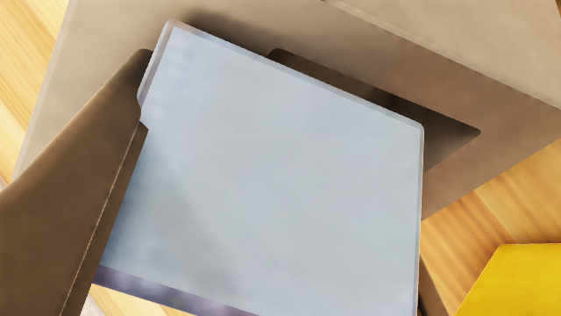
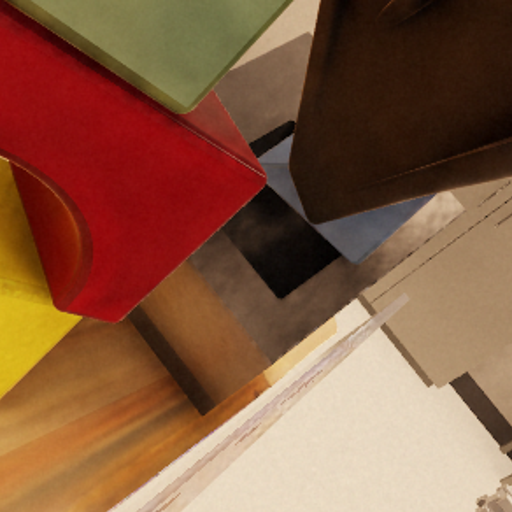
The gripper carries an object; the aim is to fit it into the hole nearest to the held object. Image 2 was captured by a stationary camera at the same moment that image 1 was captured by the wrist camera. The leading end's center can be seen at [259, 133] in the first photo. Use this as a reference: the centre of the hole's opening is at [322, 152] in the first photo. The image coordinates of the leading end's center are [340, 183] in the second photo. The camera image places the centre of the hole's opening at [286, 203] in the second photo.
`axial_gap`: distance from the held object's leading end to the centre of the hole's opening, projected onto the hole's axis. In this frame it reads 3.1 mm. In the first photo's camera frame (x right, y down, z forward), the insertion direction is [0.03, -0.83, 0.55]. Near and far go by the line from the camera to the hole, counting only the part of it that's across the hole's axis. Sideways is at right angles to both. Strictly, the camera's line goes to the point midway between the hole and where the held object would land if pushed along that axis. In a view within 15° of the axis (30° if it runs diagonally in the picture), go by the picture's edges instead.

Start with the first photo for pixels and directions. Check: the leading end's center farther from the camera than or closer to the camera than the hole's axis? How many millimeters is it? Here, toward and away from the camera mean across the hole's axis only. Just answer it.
Closer, 8.2 mm
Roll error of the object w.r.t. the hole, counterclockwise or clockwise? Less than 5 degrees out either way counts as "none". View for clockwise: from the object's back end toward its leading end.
Counterclockwise
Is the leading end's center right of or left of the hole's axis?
Left
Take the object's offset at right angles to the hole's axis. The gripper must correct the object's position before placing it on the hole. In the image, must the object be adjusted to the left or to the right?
To the right
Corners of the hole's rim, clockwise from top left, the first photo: [274, 45], [484, 131], [353, 222], [178, 170]
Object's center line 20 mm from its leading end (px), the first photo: [221, 286]
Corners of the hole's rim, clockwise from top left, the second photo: [183, 181], [292, 118], [382, 224], [279, 300]
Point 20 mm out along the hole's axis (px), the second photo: [330, 144]
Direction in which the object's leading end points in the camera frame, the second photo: [-0.30, 0.45, 0.84]
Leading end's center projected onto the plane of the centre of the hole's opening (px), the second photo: [333, 191]
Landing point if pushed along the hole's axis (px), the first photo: [260, 113]
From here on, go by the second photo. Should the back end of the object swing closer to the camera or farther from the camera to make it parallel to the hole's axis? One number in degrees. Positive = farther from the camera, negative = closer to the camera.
-8
